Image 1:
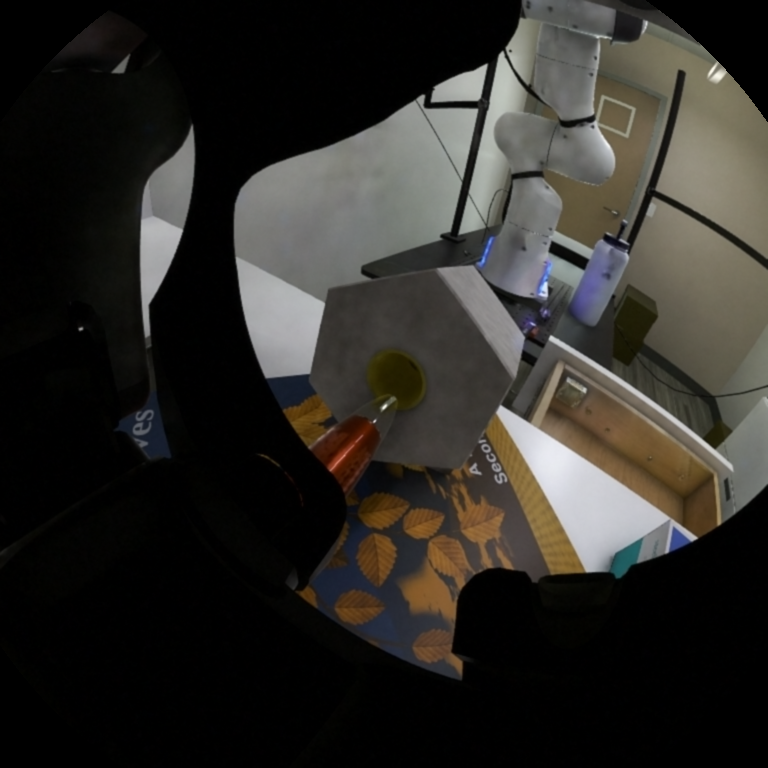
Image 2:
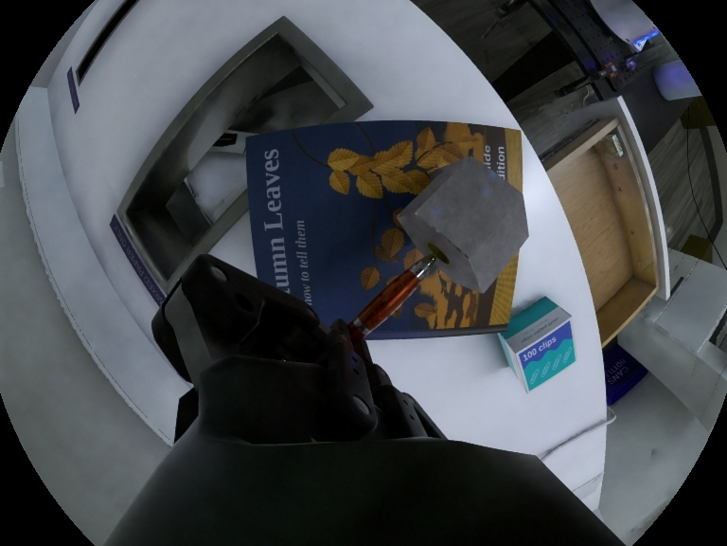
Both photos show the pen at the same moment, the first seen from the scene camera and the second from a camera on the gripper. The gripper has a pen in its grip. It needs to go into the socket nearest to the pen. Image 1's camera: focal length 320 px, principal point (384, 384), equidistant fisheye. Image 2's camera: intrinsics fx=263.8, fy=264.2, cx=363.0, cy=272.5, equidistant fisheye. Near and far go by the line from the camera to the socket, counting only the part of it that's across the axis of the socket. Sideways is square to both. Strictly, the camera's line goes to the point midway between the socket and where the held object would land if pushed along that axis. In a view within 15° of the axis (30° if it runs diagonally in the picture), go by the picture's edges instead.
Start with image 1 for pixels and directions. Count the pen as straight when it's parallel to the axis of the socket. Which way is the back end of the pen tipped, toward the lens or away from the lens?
Away from the lens

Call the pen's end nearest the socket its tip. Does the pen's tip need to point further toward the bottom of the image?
Yes

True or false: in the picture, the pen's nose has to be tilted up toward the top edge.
False

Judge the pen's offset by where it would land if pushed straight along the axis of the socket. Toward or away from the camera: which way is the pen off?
Away from the camera
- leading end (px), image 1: (391, 399)
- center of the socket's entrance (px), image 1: (395, 380)
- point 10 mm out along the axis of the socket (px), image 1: (377, 395)
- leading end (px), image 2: (434, 255)
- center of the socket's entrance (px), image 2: (438, 253)
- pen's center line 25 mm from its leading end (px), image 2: (401, 287)
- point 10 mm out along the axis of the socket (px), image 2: (425, 267)
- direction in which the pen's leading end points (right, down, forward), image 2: [0.70, -0.70, -0.14]
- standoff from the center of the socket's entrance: 0.6 mm
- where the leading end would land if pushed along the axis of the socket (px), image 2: (435, 254)
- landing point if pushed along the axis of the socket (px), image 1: (392, 398)

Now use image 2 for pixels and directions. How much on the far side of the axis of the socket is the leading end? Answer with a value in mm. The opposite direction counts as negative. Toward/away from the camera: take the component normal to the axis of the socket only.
5.4

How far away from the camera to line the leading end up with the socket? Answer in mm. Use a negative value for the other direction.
-5.4
